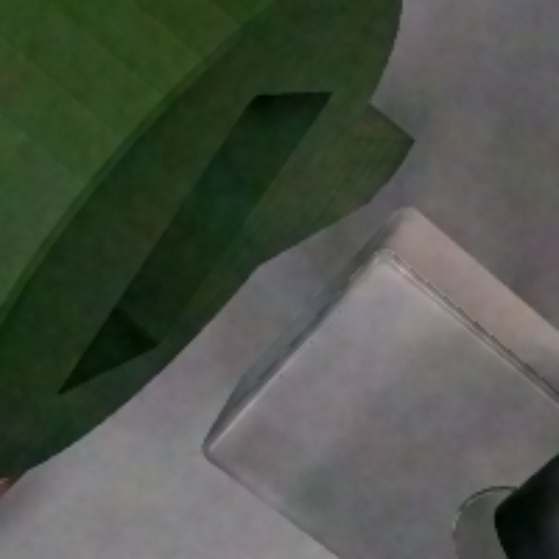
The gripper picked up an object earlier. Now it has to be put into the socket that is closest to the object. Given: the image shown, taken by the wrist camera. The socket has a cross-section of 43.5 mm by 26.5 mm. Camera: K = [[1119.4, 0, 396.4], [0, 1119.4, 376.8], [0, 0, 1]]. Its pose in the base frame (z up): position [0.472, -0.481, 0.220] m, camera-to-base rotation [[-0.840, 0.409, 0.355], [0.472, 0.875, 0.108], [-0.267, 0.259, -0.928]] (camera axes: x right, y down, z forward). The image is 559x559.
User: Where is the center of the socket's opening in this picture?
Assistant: (199,239)

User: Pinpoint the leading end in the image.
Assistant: (299,321)

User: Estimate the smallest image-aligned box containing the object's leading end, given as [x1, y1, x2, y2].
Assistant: [193, 195, 401, 452]

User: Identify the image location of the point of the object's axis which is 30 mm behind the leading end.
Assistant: (464,457)

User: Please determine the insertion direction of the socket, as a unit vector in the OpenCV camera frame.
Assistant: [-0.77, -0.64, 0.04]

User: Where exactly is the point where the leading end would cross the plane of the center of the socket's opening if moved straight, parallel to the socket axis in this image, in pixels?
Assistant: (223,257)

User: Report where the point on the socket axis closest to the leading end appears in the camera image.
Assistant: (284,310)

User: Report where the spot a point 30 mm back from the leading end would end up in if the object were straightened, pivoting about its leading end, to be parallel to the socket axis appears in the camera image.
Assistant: (470,464)

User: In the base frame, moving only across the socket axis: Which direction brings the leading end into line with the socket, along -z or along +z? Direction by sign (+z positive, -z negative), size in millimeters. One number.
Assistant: 15.1

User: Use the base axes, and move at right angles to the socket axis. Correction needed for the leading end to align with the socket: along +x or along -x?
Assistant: -x

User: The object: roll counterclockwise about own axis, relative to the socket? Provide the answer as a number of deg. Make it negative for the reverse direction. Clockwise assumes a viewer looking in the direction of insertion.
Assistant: 1

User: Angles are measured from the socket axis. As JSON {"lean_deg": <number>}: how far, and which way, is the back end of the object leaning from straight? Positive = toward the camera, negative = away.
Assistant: {"lean_deg": -13}

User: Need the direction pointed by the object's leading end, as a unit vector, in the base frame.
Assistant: [0.31, -0.93, 0.22]

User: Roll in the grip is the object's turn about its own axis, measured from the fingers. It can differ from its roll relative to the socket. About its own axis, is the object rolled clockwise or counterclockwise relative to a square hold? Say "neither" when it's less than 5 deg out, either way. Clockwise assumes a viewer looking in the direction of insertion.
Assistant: neither

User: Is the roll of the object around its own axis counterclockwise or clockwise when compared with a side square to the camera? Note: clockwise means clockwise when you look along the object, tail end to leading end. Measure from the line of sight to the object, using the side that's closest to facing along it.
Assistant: Counterclockwise

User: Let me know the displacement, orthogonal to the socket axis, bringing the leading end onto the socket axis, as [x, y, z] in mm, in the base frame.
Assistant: [-5.6, -2.4, 15.1]

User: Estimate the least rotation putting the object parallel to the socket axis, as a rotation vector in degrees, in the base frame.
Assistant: [11, 5, 5]

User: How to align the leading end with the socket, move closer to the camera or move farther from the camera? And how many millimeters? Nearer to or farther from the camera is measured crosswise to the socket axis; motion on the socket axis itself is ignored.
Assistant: Closer, 16.3 mm

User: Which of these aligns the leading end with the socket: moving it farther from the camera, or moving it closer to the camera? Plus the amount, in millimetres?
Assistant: Closer, 16.3 mm
